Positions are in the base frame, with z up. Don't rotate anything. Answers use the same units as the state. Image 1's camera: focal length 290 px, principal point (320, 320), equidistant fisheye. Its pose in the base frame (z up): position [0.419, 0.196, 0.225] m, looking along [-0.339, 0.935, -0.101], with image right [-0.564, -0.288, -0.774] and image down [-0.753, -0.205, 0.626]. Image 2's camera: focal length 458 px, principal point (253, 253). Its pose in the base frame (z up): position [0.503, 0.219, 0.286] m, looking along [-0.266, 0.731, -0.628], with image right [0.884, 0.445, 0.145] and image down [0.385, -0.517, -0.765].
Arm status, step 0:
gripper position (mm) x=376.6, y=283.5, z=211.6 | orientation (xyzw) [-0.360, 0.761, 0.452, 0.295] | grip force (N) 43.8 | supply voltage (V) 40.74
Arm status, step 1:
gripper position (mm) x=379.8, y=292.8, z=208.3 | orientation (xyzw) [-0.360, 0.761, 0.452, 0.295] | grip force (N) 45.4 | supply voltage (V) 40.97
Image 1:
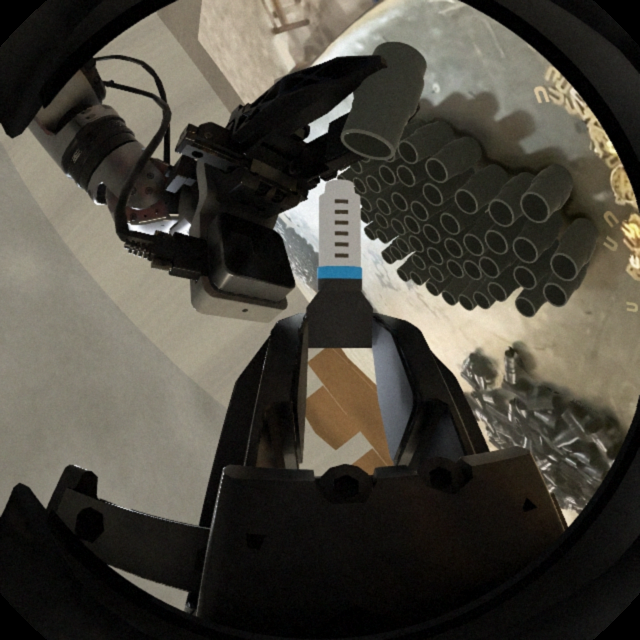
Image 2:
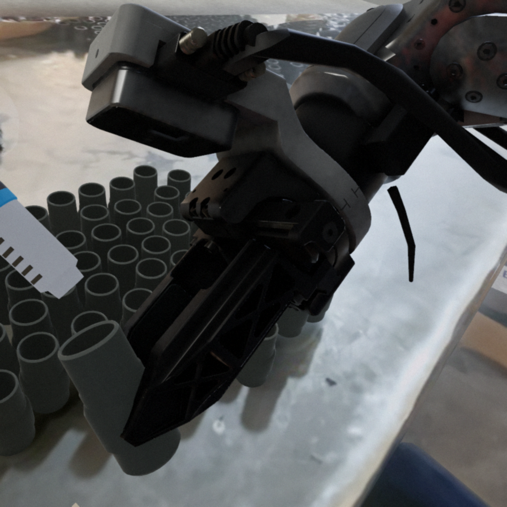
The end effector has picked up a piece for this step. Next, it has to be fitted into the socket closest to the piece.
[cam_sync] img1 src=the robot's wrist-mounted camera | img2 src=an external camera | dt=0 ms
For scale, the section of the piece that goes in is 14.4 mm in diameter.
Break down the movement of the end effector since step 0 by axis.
x=3.2, y=9.3, z=-3.3
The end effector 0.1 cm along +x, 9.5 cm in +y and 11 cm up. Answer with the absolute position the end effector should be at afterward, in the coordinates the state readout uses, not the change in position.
x=380.8, y=387.8, z=318.3
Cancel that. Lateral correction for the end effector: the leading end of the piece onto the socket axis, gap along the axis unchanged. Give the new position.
x=376.3, y=291.3, z=206.0
